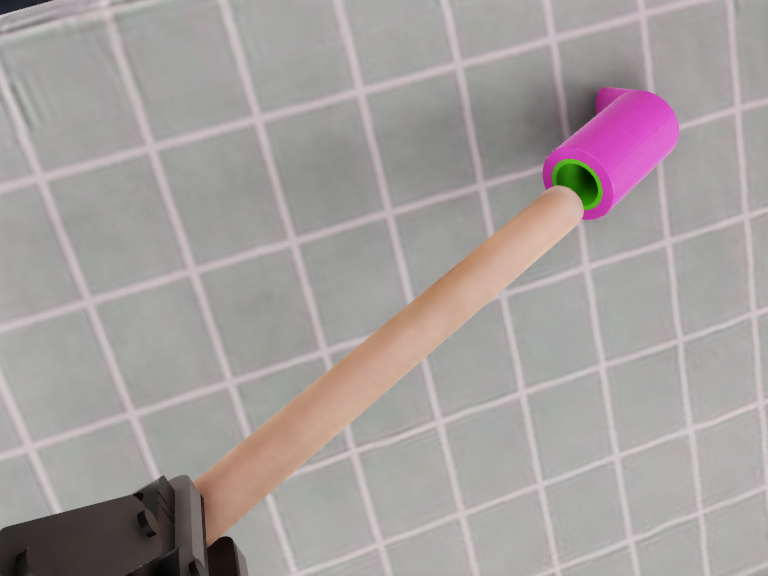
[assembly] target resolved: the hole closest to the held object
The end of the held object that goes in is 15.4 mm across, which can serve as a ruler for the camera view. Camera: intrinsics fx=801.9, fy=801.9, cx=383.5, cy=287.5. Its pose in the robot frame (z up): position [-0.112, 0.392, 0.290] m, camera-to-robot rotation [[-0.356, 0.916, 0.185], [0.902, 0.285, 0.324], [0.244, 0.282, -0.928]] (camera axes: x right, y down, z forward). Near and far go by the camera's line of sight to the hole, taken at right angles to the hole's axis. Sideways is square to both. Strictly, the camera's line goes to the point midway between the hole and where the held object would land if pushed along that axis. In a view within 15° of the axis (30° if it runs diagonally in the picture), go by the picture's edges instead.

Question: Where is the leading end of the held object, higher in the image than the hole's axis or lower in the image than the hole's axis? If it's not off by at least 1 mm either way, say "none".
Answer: Lower
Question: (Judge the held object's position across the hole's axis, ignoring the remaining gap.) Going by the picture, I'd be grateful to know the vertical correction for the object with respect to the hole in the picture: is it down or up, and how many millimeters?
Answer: Up, 2.4 mm
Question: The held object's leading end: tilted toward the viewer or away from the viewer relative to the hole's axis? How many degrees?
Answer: Toward, 6°
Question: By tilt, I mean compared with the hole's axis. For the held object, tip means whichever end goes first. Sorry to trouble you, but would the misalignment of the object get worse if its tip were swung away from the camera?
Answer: No
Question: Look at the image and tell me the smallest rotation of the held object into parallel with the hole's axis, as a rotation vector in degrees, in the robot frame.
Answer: [-3, -5, -2]
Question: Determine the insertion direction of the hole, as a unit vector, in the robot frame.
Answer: [-0.64, 0.61, -0.47]
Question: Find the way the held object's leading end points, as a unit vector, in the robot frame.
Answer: [-0.70, 0.61, -0.37]
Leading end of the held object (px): (569, 200)
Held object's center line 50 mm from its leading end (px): (470, 285)
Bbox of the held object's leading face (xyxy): [553, 183, 586, 217]
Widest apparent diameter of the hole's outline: 48 px
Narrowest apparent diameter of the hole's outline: 35 px
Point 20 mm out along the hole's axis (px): (543, 214)
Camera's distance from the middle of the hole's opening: 28.1 cm
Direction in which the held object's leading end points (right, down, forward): [0.71, -0.57, 0.42]
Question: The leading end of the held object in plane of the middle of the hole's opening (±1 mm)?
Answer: No
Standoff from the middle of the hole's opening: 7.1 mm
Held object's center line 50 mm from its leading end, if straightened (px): (479, 281)
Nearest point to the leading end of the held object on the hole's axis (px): (565, 195)
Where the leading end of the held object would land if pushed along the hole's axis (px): (581, 190)
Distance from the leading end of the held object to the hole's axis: 2.4 mm
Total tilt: 6°
